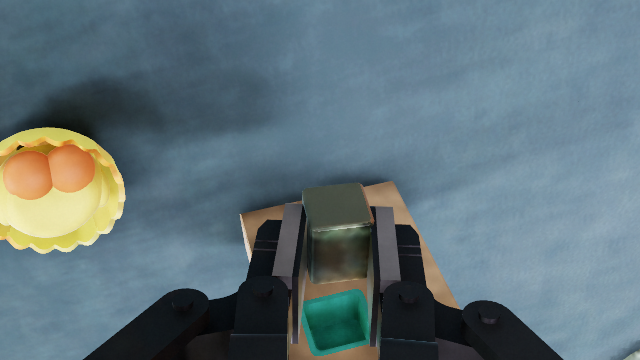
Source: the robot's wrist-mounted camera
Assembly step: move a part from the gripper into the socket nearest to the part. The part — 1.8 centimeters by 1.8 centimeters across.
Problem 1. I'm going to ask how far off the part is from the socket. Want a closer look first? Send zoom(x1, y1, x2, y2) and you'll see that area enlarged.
zoom(220, 110, 470, 360)
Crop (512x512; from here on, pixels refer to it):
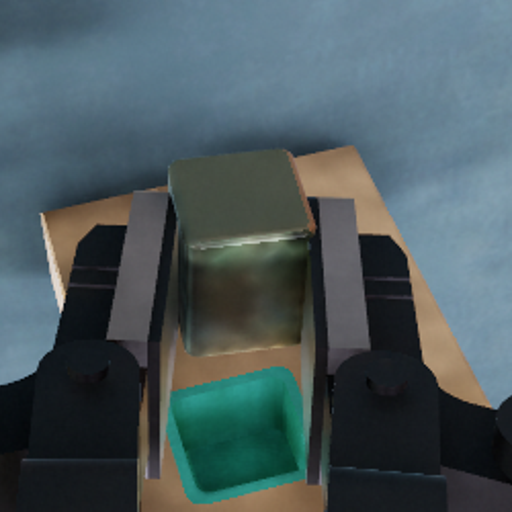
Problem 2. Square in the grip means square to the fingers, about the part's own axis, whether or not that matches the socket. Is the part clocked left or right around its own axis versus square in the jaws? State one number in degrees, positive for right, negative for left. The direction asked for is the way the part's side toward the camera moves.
12
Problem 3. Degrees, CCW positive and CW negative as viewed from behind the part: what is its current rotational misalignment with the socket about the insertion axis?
-5°
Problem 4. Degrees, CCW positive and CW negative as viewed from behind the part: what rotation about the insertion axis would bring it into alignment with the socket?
5°
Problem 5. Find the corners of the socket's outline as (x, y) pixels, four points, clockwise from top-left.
(168, 401), (281, 374), (317, 465), (198, 495)
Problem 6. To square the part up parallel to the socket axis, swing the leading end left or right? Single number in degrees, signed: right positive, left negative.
3
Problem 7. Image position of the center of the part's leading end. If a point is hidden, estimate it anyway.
(236, 308)
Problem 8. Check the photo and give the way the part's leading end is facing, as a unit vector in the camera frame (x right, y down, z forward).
[-0.01, 0.76, 0.65]
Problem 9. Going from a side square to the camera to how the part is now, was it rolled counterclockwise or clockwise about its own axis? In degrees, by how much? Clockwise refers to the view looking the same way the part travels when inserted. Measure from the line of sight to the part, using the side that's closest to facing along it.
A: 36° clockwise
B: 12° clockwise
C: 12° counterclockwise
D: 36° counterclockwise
C
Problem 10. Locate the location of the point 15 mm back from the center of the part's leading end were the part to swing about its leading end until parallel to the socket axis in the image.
(233, 236)
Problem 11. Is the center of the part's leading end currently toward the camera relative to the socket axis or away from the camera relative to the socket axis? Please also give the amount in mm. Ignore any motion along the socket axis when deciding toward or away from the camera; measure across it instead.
Away, 0.4 mm
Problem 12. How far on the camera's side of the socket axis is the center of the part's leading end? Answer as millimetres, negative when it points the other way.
-0.4
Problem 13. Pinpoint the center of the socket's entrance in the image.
(241, 432)
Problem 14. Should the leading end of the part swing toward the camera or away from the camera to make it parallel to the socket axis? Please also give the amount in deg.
Away, 1°
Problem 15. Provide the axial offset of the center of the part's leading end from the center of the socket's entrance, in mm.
28.5 mm
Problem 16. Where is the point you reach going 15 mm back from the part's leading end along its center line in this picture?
(239, 234)
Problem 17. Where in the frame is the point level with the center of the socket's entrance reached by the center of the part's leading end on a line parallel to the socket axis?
(243, 430)
